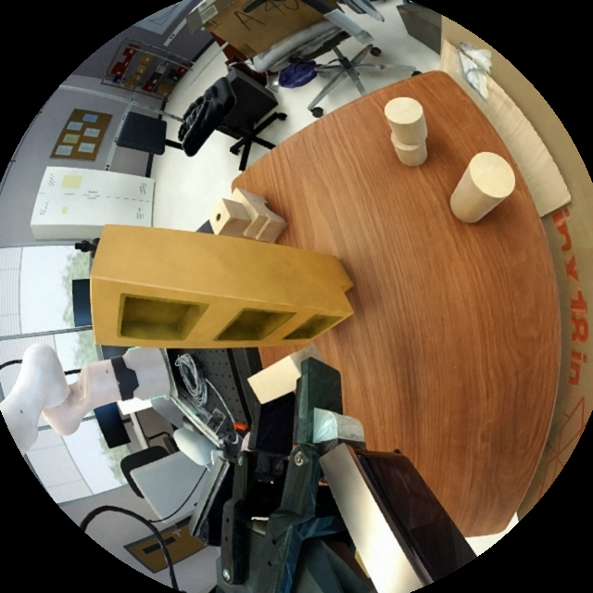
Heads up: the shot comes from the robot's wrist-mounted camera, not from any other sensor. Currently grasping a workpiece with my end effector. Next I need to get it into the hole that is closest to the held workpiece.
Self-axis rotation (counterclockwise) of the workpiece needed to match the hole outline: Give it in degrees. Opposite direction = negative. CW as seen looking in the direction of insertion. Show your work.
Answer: Across its leading end, its midline runs from [261, 372] to [303, 348]
Matched to the hole, that would run from [264, 370] to [301, 349]
So it's rolled about 10° clockwise
Answer: 10
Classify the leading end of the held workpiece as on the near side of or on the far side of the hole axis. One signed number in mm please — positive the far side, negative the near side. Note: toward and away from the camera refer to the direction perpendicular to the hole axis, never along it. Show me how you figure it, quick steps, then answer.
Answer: Leading end at [281, 361], hole at [253, 327]
Gap along the axis ≈ 23.6 mm
Pushed straight in, it lands at [267, 320]
Its miss has a component of 2.3 px to the near side
Scale that way ≈ 0.7 px/mm
Offset = 2.3 / 0.7 = 3.3 mm
Answer: -3.3
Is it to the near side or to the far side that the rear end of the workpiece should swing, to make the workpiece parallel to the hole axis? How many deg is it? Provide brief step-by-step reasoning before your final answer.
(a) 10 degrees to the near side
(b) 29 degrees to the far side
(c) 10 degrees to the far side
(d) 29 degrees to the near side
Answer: If it were straight, the workpiece would be seen about 78° from end-on
It's seen about 88° from end-on
Its rear end leans 88 - 78 = 10° to the far side, so its leading end points to the near side
Answer: a
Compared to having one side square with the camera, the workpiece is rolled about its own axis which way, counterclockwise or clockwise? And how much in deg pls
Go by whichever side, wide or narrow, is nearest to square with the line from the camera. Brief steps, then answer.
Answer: Across its leading end, its midline runs from [261, 372] to [303, 348]
Square to the camera, that would run from [255, 374] to [306, 347]
So it's rolled about 34° counterclockwise
Answer: counterclockwise, 34 degrees
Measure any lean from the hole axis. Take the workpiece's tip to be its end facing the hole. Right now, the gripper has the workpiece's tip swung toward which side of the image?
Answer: Left
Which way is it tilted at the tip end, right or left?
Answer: left
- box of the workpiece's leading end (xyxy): [244, 342, 315, 379]
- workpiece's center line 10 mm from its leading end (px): [291, 378]
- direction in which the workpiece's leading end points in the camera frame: [-0.49, -0.83, 0.26]
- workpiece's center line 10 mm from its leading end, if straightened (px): [288, 379]
